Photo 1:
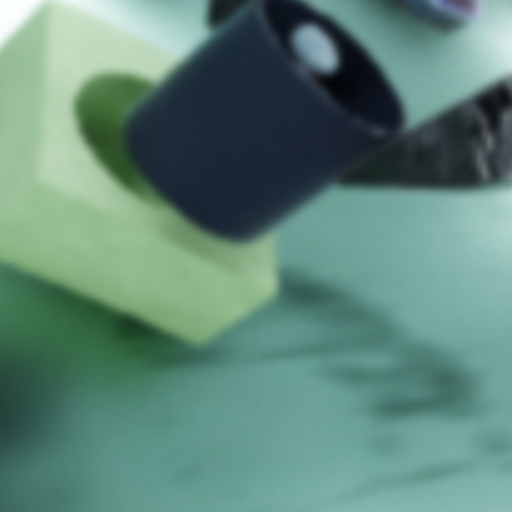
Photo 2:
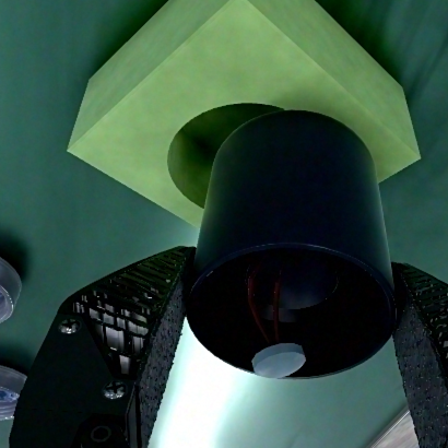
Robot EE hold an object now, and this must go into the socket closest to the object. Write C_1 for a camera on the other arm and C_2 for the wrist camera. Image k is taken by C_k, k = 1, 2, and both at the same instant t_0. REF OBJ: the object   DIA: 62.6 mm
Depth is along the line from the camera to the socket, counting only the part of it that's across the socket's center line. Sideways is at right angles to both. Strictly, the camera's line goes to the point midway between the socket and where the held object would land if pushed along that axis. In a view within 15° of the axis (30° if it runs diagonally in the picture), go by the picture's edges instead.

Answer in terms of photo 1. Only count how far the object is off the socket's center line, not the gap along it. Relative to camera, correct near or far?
Far

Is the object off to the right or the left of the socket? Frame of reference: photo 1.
It's off to the right.

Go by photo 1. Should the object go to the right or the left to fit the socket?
It should go to the left.

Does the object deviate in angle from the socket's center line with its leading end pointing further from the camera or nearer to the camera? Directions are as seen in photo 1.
Nearer
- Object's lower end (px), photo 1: x=194, y=174
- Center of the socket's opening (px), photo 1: x=156, y=142
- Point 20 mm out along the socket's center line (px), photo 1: x=191, y=113
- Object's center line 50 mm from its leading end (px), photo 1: x=295, y=92
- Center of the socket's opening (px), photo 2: x=249, y=166
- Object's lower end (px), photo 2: x=293, y=176
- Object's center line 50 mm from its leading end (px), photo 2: x=291, y=272
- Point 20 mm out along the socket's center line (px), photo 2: x=248, y=205
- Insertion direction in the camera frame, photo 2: [-0.01, -0.73, 0.68]
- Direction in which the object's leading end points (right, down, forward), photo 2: [0.05, -0.62, 0.78]
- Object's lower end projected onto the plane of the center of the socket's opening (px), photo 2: x=293, y=167
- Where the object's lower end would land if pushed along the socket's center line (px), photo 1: x=185, y=181

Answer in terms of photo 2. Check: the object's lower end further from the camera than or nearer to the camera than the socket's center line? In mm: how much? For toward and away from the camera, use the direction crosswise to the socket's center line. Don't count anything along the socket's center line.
Further, 1 mm

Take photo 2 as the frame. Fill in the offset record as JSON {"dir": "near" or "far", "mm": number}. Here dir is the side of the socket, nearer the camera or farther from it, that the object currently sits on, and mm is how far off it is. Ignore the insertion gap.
{"dir": "far", "mm": 1}
